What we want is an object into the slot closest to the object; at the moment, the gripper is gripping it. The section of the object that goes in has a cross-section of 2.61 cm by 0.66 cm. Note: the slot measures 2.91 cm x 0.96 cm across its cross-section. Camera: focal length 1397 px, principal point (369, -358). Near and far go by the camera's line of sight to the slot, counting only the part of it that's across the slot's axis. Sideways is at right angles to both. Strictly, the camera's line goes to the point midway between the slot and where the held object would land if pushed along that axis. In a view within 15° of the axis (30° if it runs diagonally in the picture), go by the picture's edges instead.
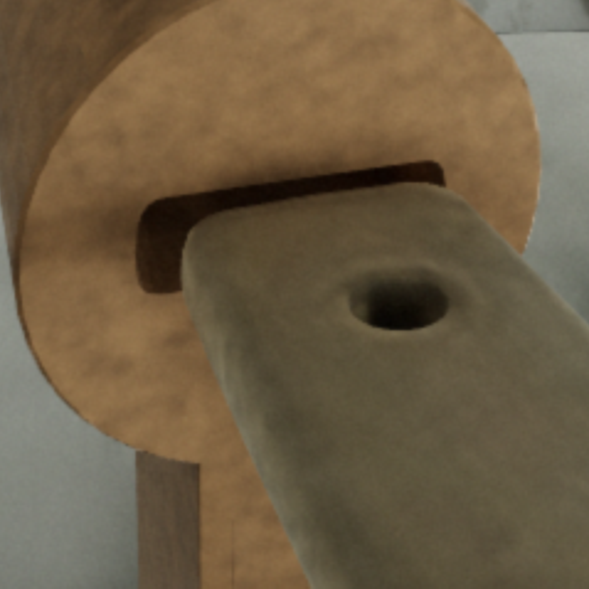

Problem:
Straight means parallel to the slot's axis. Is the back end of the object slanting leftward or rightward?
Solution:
It slants rightward.
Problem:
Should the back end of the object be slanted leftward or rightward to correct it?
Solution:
It should be slanted leftward.
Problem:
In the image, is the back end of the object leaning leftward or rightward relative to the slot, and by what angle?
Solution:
Rightward, 5°
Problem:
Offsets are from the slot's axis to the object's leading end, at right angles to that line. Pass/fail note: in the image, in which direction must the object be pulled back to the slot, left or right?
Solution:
Left
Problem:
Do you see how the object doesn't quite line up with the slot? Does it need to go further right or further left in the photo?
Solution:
It needs to go further left.
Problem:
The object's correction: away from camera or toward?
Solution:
Away from the camera.
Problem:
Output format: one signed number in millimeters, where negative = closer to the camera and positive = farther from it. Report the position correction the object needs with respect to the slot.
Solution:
2.4
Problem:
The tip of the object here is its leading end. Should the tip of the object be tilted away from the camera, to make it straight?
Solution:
No
